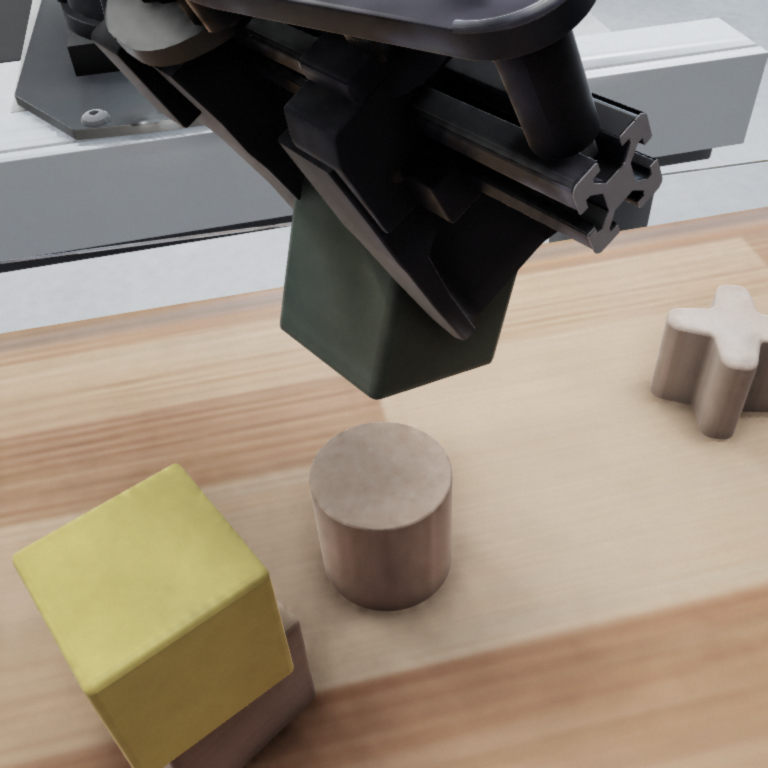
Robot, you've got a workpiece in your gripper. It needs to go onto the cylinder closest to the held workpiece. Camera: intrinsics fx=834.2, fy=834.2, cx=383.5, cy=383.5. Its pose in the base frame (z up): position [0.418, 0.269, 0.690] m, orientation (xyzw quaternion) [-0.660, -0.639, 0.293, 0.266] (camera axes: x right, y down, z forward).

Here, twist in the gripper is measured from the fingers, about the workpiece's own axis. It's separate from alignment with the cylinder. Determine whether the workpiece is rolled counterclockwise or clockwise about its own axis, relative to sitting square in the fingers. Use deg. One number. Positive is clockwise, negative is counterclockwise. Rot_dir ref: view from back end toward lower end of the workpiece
-2
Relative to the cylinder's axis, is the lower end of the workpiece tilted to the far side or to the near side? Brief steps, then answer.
If it were straight, the workpiece would be seen about 49° from end-on
It's seen about 61° from end-on
Its back end leans 61 - 49 = 12° to the far side, so its lower end points to the near side
Answer: near side
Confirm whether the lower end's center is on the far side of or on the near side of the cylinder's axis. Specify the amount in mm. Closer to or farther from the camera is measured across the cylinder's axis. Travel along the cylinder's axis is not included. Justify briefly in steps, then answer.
Lower end at (386, 344), cylinder at (380, 472)
Gap along the axis ≈ 31.7 mm
Pushed straight on, it lands at (393, 464)
Its miss has a component of 6.6 px to the far side
Scale that way ≈ 3.81 px/mm
Offset = 6.6 / 3.81 = 1.7 mm
Answer: far side, 1.7 mm
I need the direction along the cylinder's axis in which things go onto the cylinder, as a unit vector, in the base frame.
[0.00, 0.00, -1.00]
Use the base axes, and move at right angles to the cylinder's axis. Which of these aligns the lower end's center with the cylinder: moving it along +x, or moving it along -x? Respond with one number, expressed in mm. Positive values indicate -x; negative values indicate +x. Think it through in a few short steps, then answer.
Move right ≈ -2.7 mm, along [-0.04, 1.00, 0.00]
Move to the far side ≈ -1.7 mm, along [-1.00, -0.04, 0.00]
x: -2.7 × -0.04 + -1.7 × -1.0 = 1.8 mm
Answer: -1.8
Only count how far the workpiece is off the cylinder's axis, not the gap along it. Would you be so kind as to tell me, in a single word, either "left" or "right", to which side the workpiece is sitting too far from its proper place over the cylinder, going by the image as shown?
right
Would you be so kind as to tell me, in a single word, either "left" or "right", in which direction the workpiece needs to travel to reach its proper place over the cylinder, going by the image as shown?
left
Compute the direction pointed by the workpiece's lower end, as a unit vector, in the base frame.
[0.20, -0.21, -0.96]
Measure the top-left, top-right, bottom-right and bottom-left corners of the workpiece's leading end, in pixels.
(275, 326), (397, 297), (495, 362), (372, 403)
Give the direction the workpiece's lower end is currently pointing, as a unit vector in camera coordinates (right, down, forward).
[-0.16, 0.84, 0.52]
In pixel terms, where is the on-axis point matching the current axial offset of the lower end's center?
(371, 352)
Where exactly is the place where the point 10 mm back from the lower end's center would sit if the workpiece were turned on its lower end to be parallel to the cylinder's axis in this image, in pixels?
(383, 298)
